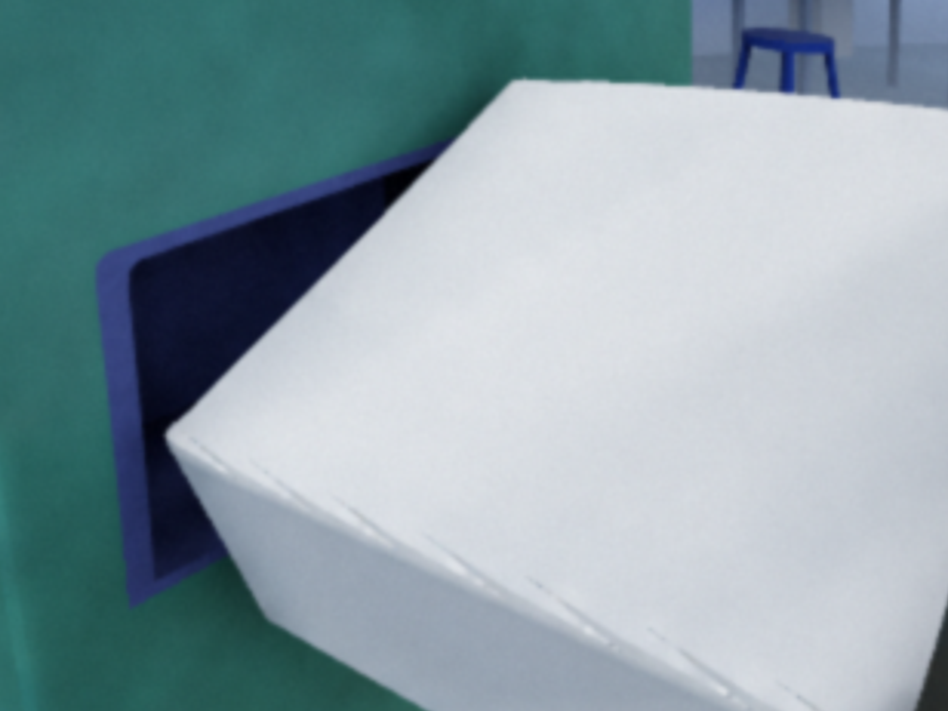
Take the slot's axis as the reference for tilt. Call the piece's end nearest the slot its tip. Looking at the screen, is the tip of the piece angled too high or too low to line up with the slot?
Too low

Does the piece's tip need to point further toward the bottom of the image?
No

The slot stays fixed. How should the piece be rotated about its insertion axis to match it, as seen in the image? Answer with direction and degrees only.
clockwise 22.3 degrees

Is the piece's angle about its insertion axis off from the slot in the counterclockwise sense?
Yes.

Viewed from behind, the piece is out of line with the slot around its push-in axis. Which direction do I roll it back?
Clockwise

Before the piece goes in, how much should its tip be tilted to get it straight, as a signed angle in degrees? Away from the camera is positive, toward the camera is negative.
-3.8°

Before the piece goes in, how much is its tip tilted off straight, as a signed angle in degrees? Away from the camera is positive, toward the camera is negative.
+3.8°
